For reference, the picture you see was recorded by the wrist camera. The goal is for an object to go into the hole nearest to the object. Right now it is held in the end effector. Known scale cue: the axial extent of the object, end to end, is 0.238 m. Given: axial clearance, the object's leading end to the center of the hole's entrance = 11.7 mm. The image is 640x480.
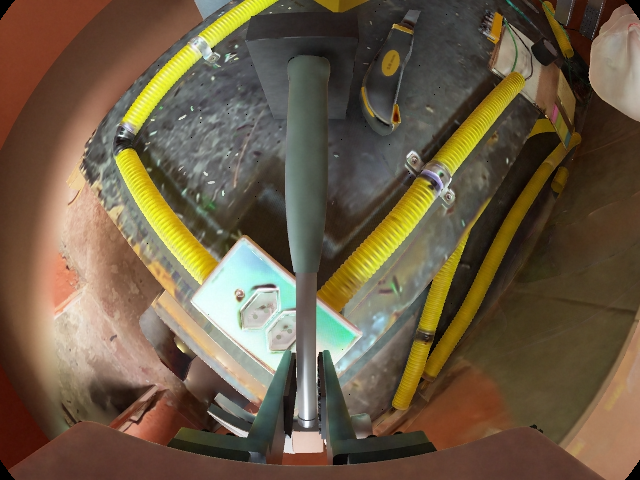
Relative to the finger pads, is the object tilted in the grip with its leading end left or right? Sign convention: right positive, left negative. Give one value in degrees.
+1
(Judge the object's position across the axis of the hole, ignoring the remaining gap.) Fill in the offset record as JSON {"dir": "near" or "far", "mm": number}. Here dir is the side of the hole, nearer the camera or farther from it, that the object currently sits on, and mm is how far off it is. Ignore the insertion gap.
{"dir": "near", "mm": 15.5}
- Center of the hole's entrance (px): (308, 65)
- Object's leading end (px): (309, 63)
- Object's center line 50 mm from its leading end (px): (306, 133)
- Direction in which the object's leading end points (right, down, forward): [0.01, -1.00, 0.03]
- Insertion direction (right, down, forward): [0.02, -1.00, 0.04]
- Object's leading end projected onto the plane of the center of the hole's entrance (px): (310, 50)
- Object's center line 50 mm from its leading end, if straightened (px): (306, 133)
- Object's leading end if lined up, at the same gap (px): (308, 77)
